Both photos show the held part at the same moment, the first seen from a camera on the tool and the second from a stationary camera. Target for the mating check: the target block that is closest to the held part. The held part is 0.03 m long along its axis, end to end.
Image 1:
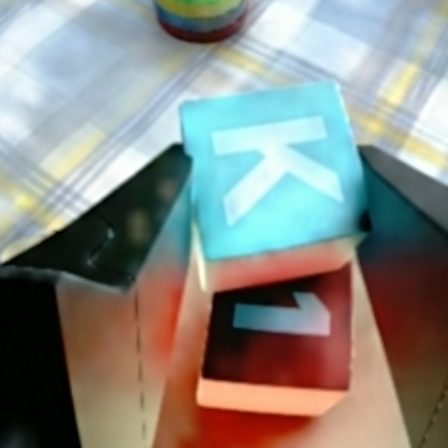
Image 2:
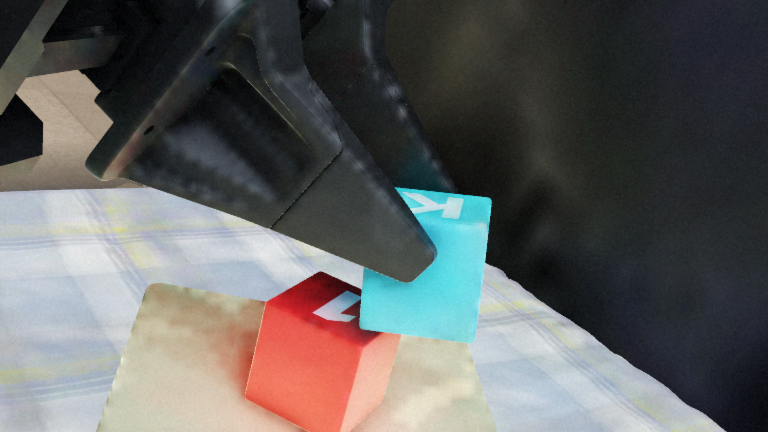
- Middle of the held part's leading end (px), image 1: [260, 216]
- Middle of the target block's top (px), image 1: [282, 318]
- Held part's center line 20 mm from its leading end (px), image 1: [269, 184]
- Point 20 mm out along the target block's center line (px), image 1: [297, 282]
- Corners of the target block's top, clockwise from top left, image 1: [216, 246], [354, 258], [352, 391], [198, 380]
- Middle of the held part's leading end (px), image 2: [422, 315]
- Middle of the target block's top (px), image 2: [339, 305]
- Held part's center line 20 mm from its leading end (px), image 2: [429, 244]
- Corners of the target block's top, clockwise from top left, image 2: [263, 301], [319, 268], [410, 309], [362, 347]
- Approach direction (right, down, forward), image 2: [-0.24, 0.90, 0.35]
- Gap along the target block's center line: 4.0 mm
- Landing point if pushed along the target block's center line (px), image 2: [418, 328]
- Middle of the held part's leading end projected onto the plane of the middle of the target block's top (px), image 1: [258, 225]
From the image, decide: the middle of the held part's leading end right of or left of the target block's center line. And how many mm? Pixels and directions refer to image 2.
22.0 mm right
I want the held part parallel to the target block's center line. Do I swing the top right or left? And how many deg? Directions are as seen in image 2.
10.3° right
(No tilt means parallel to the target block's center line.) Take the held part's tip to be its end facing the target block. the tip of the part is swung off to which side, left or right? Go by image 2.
right
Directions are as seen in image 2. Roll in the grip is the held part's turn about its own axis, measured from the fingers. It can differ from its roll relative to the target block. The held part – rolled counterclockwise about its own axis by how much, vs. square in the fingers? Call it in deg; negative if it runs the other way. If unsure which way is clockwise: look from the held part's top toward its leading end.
10.4
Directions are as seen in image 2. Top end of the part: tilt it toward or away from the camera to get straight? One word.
toward
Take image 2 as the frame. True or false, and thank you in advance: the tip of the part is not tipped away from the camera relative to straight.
True
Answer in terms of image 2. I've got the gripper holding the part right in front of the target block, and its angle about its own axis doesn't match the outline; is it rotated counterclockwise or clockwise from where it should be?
It's rotated 16.0° counterclockwise from where it should be.
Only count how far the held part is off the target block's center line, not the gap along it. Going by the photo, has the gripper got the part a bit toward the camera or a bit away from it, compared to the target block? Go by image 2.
A bit toward the camera, 0.7 mm.
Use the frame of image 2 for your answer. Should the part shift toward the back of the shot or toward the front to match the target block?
Toward the back
